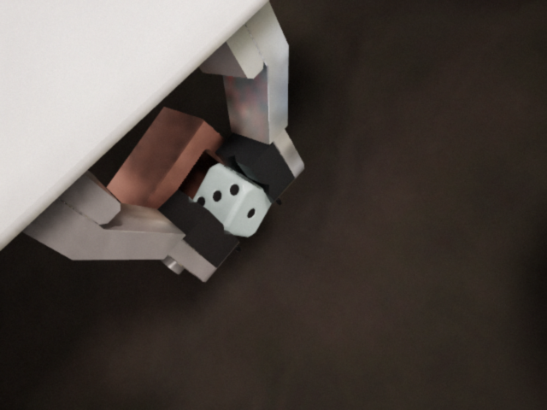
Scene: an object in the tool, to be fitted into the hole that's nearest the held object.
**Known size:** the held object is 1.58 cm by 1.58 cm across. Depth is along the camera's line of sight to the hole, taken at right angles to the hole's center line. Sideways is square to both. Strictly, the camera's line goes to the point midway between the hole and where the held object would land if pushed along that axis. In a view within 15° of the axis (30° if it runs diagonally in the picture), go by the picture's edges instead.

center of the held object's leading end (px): (216, 188)
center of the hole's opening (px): (209, 182)
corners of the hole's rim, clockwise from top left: (206, 147), (240, 174), (212, 215), (175, 192)
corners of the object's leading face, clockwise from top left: (211, 159), (243, 172), (220, 214), (186, 207)
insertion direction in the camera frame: [-0.64, -0.34, 0.69]
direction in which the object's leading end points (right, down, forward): [-0.72, -0.47, 0.50]
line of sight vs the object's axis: 50°
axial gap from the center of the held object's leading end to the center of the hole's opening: 5.0 mm
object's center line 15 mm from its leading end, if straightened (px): (244, 205)
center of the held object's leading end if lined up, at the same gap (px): (218, 187)
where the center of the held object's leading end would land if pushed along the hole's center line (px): (208, 184)

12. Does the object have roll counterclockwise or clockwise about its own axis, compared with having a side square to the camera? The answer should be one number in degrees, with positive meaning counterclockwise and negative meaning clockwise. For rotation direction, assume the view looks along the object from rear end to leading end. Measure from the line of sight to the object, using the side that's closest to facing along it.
12

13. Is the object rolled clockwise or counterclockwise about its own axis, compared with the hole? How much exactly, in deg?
counterclockwise, 12°

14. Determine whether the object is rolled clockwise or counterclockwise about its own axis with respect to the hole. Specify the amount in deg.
counterclockwise, 12°

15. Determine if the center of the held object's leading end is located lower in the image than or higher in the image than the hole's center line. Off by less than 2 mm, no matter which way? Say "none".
none

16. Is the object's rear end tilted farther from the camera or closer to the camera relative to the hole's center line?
farther

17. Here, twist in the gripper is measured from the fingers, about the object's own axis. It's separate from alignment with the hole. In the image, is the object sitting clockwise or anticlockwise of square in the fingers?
anticlockwise

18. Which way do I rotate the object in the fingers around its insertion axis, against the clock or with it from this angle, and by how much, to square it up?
With the clock, 23°
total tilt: 14°
